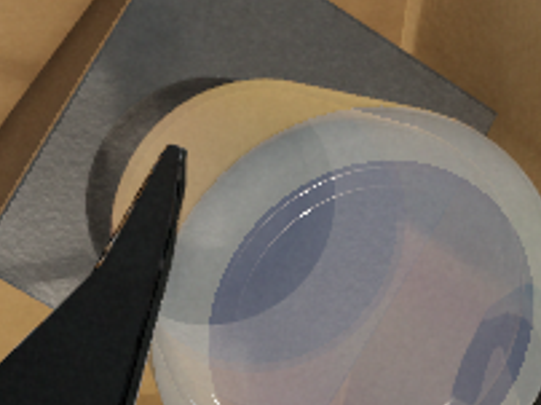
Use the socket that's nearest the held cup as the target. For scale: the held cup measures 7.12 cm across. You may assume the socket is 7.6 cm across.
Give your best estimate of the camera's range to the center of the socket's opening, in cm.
25.7 cm

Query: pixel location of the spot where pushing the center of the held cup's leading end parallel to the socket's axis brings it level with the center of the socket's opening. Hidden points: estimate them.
(220, 195)

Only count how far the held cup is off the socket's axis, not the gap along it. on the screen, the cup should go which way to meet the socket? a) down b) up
a

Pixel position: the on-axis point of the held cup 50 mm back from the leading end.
(323, 282)

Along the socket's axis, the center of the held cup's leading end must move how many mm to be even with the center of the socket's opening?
Unclear from nearly end-on: probably 34 to 61 mm. A side view would help.

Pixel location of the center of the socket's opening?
(213, 203)

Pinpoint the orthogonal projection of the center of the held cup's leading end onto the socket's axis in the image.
(254, 241)

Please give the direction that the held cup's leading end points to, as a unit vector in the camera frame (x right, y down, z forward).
[-0.18, 0.06, 0.98]

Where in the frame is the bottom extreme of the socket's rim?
(213, 325)

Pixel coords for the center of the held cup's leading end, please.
(263, 230)

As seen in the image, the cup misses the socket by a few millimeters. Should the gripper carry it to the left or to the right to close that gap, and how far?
To the left, 2.3 mm

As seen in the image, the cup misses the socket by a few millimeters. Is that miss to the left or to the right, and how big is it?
To the right, 2.3 mm
